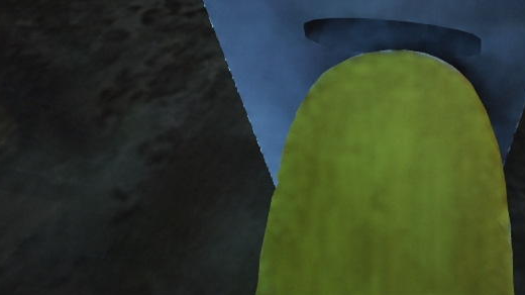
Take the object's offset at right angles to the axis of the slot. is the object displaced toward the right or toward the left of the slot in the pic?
toward the right
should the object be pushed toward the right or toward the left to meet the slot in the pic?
toward the left
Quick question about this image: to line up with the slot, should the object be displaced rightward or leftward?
It should be displaced leftward.
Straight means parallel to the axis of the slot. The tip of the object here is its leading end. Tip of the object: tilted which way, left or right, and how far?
8° to the left
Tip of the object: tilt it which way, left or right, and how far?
8° to the right
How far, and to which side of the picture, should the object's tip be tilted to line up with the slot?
8° to the right
